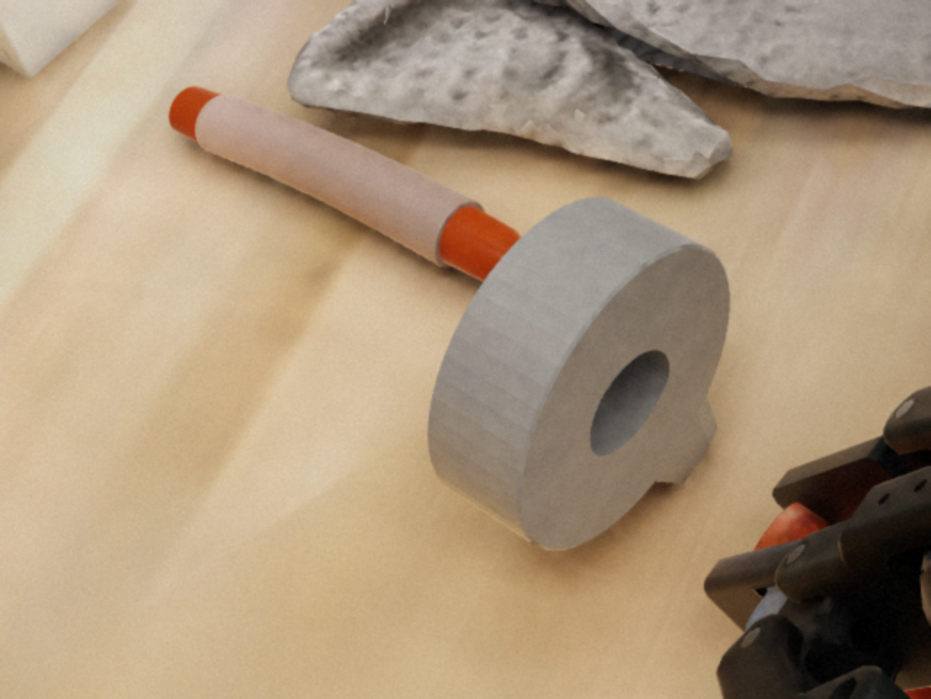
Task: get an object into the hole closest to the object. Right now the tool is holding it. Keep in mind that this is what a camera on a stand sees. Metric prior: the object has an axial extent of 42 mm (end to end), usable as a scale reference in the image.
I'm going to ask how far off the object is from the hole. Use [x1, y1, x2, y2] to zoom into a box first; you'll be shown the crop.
[480, 250, 920, 690]
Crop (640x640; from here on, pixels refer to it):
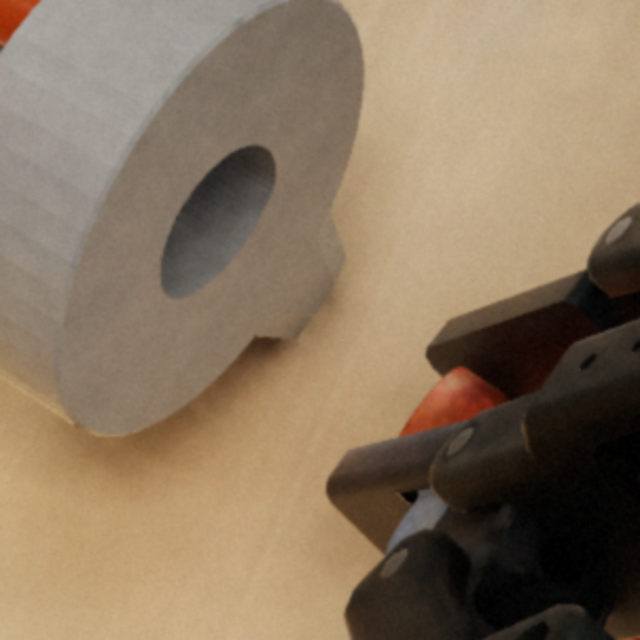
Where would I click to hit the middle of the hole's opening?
[219, 220]
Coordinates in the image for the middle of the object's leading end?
[421, 425]
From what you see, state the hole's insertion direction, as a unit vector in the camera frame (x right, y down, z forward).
[-0.75, -0.44, 0.50]
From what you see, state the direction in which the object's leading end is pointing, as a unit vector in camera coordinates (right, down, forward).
[-0.77, -0.50, 0.39]
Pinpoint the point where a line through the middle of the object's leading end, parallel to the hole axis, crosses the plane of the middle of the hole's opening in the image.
[210, 300]
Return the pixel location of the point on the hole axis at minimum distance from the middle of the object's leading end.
[436, 345]
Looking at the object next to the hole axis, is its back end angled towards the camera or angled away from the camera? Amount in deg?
Away, 7°
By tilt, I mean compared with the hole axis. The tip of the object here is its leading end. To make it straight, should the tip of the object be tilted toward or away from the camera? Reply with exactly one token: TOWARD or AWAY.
AWAY
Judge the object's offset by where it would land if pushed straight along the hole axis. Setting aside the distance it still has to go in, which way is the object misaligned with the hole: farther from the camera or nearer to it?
Farther
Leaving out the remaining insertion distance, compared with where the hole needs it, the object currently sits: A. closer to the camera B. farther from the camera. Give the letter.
B
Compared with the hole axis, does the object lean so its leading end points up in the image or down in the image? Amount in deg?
Up, 2°
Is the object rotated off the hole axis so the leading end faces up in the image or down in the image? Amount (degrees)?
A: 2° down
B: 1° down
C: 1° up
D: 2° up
D
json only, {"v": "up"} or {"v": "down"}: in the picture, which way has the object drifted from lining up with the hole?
{"v": "down"}
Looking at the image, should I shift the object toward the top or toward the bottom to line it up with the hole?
Shift it toward the top of the image.
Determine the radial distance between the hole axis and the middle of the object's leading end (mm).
14 mm
